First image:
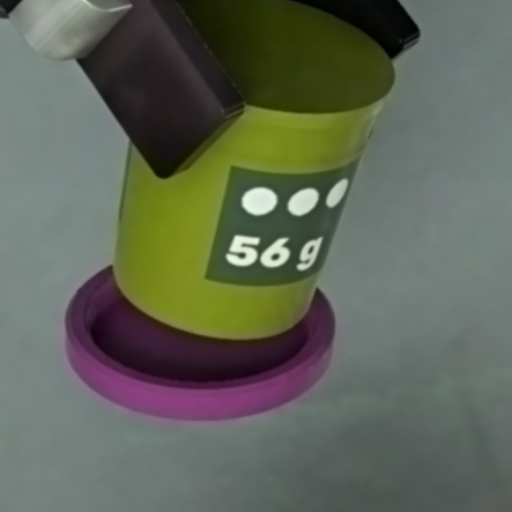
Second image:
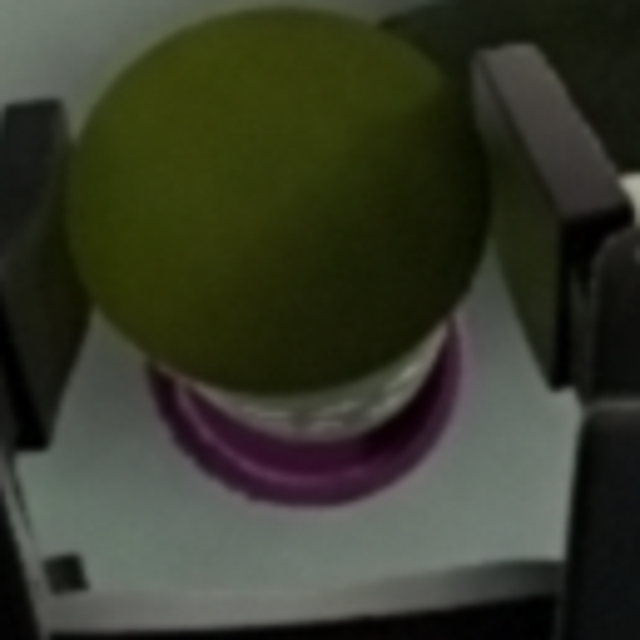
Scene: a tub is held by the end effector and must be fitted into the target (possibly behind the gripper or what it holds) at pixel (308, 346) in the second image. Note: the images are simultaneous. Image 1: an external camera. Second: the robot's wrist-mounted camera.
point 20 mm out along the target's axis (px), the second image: x=327, y=316
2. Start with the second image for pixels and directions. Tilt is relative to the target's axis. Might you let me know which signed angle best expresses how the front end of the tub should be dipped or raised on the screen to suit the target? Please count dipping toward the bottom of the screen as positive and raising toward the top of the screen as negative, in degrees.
-5°
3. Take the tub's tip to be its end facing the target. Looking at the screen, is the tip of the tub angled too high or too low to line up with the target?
Too low
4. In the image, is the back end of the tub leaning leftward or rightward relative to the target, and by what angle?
Leftward, 10°
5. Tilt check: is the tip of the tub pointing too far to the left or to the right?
right
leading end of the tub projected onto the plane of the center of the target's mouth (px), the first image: x=209, y=320
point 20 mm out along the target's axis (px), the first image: x=201, y=225
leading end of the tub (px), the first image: x=210, y=289
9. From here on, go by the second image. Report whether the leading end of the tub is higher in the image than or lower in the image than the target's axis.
higher
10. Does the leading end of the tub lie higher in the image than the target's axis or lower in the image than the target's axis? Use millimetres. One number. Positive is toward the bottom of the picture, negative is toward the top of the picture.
-2.2
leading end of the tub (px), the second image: x=312, y=322
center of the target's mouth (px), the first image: x=200, y=316
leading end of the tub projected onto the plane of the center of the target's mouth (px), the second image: x=306, y=332
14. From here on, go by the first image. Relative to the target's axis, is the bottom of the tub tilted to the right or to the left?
left
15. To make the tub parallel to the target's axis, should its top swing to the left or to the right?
left
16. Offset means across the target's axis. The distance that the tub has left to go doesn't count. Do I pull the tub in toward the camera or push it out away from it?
Push it out away from the camera, 1.3 mm.
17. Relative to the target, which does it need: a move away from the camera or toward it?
away
